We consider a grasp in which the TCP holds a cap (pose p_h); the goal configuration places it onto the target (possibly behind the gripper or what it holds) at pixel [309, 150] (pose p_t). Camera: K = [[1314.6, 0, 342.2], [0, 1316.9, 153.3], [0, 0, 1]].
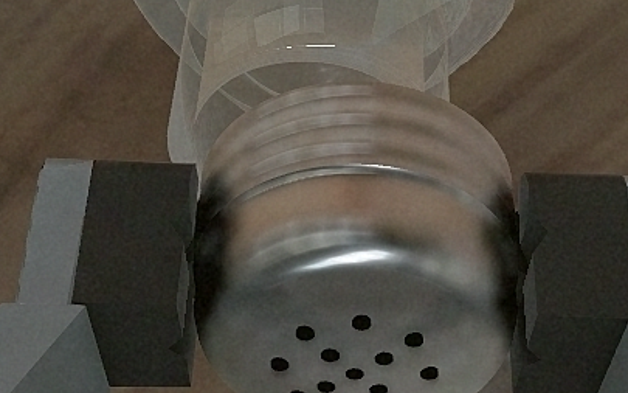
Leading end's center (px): (356, 196)
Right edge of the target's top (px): (451, 156)
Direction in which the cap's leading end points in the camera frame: [0.01, -0.71, 0.70]
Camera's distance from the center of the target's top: 14.0 cm

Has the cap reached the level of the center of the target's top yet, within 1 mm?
No
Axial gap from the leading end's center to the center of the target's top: 4.6 mm
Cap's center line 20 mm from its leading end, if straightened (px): (351, 351)

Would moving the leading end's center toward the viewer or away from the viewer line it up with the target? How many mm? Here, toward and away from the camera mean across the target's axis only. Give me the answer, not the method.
Toward, 2.0 mm

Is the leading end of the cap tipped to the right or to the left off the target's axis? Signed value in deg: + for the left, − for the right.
1

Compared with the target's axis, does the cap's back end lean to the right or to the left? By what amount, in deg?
Right, 1 deg
